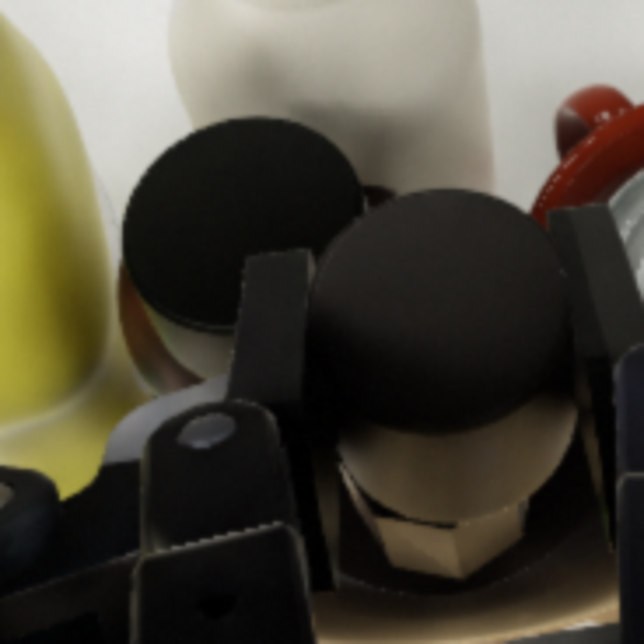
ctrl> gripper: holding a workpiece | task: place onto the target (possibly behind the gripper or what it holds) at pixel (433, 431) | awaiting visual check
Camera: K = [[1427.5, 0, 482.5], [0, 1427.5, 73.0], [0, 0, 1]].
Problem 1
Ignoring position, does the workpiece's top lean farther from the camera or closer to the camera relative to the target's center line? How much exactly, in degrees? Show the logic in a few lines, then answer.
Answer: Bottom at (454, 401)
20 mm back along its center line: (442, 324)
If it were straight, that would be at (441, 335)
The difference has a component of 10.5 px farther from the camera
At about 8.37 px/mm, that's 10.5 / 8.37 = 1.3 mm
Its top leans asin(1.3 / 20) = 4° that way, so its bottom points closer to the camera
=> Farther, 4°
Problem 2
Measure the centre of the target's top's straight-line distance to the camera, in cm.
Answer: 18.7 cm
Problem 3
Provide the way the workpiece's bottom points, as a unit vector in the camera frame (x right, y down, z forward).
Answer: [0.05, 0.61, 0.79]
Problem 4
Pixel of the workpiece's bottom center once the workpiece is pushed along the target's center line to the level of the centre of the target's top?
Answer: (459, 427)
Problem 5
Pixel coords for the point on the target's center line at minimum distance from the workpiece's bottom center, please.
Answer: (427, 405)
